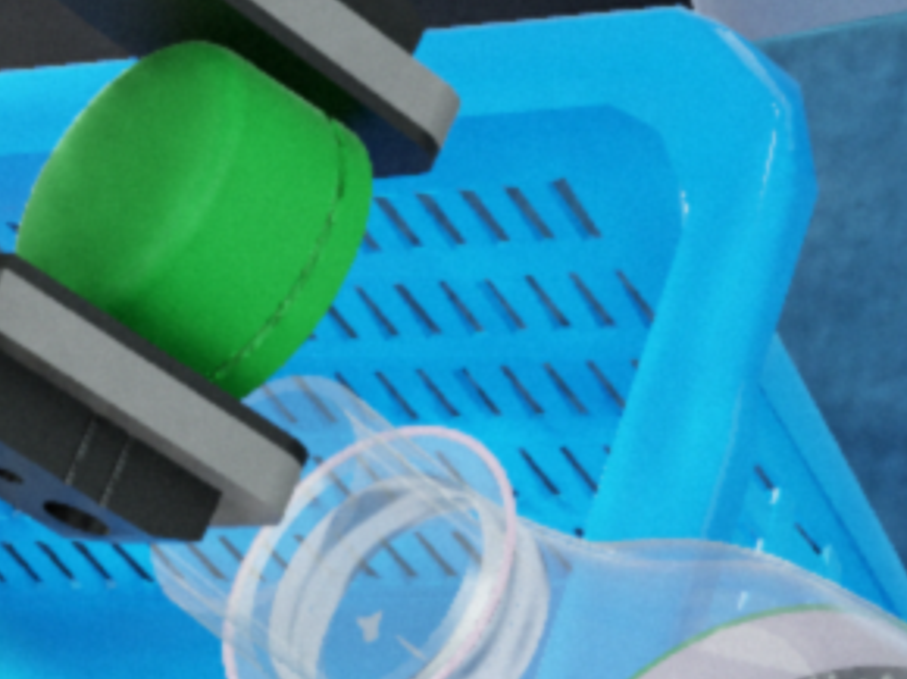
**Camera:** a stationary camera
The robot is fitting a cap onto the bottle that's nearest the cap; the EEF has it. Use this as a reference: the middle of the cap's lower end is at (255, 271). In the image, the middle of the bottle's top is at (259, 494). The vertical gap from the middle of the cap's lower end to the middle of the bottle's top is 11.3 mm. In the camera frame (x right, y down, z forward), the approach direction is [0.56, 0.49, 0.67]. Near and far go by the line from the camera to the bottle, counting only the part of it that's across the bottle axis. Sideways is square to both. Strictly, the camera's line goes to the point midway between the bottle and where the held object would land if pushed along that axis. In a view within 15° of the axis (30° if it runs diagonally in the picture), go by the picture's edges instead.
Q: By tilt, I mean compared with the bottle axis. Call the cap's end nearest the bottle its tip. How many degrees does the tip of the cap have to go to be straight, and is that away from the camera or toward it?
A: 10°, away from the camera
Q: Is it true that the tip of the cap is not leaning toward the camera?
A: No
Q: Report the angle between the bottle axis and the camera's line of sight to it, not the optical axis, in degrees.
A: 50°
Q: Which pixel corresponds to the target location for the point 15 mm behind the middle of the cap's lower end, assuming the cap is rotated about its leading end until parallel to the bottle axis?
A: (153, 184)
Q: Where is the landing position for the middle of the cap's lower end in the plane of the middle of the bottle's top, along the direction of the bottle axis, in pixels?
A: (328, 334)
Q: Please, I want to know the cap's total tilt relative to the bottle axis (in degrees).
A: 11°
